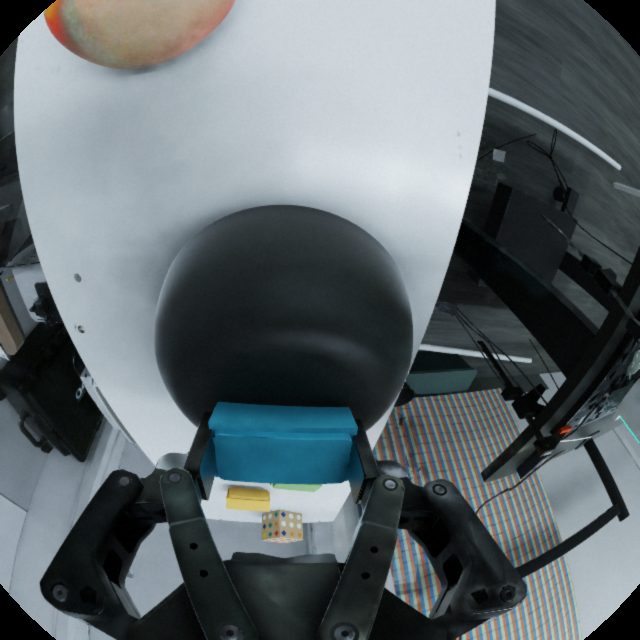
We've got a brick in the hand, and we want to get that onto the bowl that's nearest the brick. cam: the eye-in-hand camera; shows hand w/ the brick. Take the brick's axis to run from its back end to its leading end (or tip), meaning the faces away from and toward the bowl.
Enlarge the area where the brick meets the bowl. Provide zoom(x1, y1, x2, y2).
zoom(110, 240, 460, 590)
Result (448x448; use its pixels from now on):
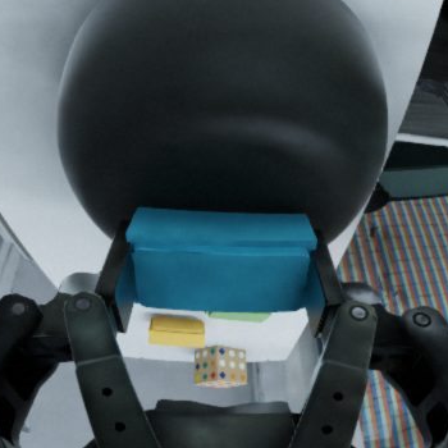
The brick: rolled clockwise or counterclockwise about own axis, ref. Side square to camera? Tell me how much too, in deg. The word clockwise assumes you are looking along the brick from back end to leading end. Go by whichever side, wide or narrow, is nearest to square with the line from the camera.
1° clockwise
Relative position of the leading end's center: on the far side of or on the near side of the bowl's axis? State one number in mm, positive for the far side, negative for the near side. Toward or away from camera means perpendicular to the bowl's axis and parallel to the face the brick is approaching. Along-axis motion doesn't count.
4.0
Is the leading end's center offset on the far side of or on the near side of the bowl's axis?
Far side
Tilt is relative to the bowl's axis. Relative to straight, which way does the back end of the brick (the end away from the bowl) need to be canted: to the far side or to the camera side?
Far side
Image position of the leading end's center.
[220, 247]
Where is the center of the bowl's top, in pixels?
[219, 223]
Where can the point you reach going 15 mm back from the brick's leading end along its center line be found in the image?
[220, 269]
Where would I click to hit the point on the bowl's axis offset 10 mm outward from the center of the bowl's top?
[219, 245]
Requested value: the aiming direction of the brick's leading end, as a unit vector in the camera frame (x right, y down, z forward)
[-0.11, -0.19, 0.98]
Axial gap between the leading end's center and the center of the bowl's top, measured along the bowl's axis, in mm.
8.7 mm
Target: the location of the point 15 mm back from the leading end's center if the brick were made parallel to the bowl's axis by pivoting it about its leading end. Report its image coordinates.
[220, 281]
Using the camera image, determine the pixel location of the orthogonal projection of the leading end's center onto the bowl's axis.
[219, 242]
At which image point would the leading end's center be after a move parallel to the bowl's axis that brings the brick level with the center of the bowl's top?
[220, 229]
